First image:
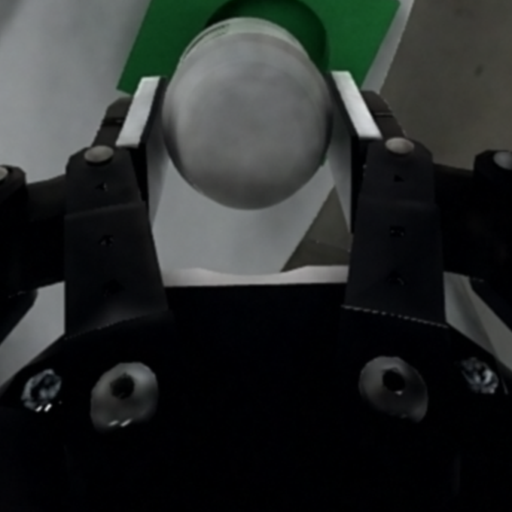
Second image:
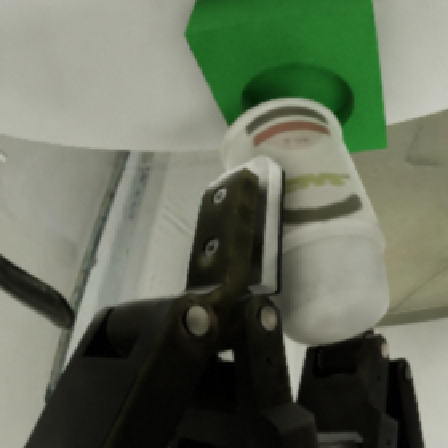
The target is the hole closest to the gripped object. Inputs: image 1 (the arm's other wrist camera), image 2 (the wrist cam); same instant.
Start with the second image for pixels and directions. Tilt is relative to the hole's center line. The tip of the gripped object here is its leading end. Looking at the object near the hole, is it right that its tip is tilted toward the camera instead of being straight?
No
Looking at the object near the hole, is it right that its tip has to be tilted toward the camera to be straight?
Yes
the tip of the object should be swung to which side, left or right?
right
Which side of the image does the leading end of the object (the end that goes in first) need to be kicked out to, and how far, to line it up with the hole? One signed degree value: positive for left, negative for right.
-14°
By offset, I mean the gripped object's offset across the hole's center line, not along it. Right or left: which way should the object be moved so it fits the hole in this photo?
right
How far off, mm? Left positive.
5 mm
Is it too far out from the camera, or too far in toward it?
Too far in toward the camera, 4 mm.
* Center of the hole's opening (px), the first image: [264, 54]
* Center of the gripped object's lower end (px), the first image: [245, 88]
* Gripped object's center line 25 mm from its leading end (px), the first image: [246, 101]
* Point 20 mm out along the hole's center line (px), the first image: [266, 77]
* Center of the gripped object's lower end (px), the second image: [281, 145]
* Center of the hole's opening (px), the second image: [297, 105]
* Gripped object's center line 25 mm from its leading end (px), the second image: [298, 197]
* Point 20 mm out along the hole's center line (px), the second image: [296, 144]
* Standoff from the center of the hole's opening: 2.4 cm
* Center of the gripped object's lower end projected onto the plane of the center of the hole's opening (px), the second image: [284, 97]
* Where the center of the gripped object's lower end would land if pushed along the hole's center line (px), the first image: [244, 58]
